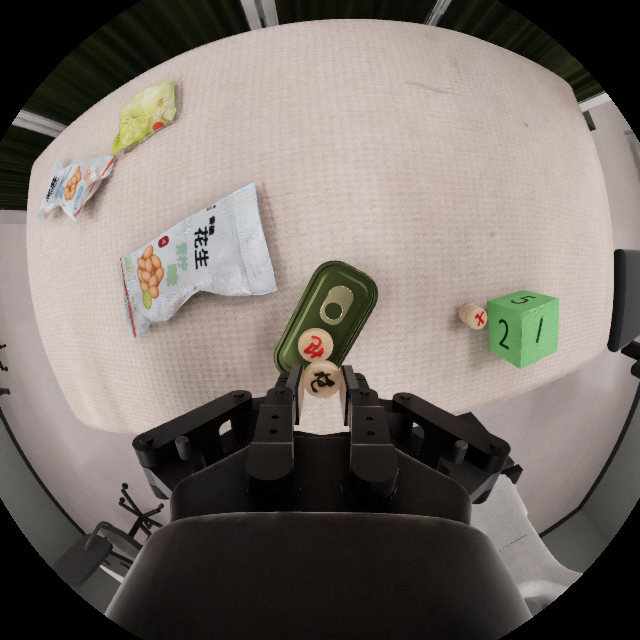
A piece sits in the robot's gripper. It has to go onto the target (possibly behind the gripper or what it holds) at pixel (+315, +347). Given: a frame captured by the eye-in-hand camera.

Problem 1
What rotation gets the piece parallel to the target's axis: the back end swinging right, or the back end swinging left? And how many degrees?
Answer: 0°

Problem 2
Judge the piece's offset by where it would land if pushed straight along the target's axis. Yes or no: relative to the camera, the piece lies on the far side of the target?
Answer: Yes
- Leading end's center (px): (322, 376)
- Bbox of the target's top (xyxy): [298, 331, 332, 363]
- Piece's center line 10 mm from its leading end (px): (322, 382)
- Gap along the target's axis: 15 mm
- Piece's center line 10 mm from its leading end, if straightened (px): (322, 383)
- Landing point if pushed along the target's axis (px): (322, 367)
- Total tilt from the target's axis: 2°
